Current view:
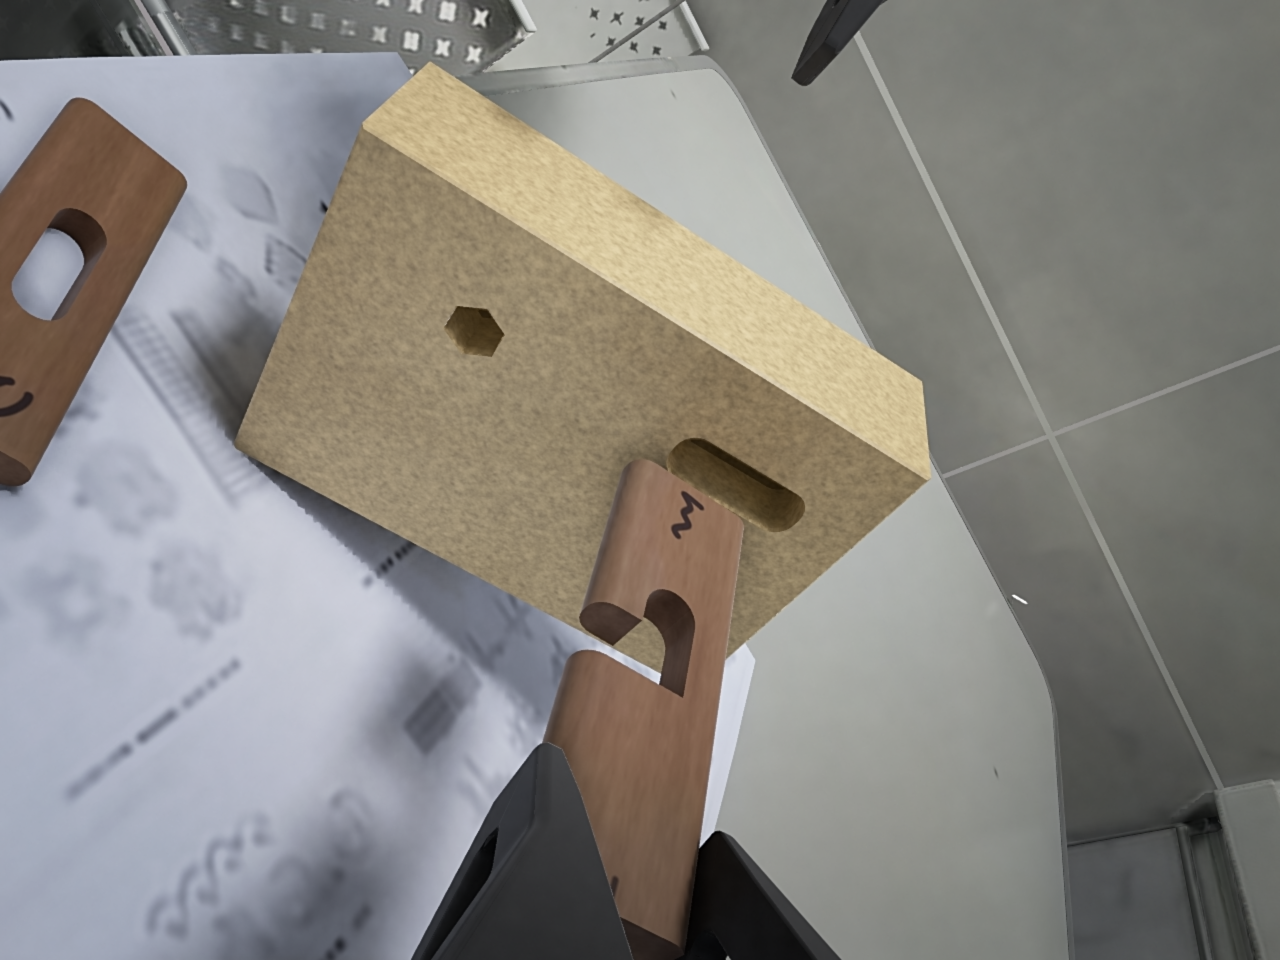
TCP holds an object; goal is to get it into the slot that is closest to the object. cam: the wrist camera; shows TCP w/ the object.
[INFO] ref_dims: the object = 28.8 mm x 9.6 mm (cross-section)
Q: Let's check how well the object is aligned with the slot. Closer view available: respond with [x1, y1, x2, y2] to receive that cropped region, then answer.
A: [320, 290, 960, 930]
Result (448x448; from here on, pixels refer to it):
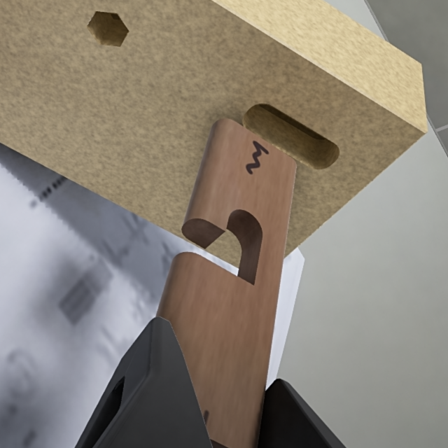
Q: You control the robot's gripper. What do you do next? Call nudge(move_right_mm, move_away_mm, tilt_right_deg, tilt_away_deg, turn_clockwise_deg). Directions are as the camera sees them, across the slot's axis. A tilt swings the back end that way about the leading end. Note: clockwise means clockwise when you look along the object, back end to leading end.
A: nudge(10.3, -1.1, 0, -1, -3)
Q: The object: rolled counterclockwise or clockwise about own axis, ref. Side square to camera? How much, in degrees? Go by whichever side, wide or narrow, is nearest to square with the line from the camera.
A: Clockwise, 27 deg
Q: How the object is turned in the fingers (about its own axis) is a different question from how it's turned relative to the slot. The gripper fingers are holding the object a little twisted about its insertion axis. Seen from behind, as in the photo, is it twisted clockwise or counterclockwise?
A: Clockwise
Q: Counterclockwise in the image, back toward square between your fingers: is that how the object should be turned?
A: Yes
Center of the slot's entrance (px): (291, 137)
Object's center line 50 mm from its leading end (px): (224, 284)
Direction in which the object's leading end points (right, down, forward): [0.17, -0.64, 0.75]
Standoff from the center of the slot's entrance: 0.68 cm
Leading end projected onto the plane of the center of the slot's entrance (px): (257, 134)
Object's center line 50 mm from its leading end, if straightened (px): (226, 282)
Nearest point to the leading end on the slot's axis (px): (289, 152)
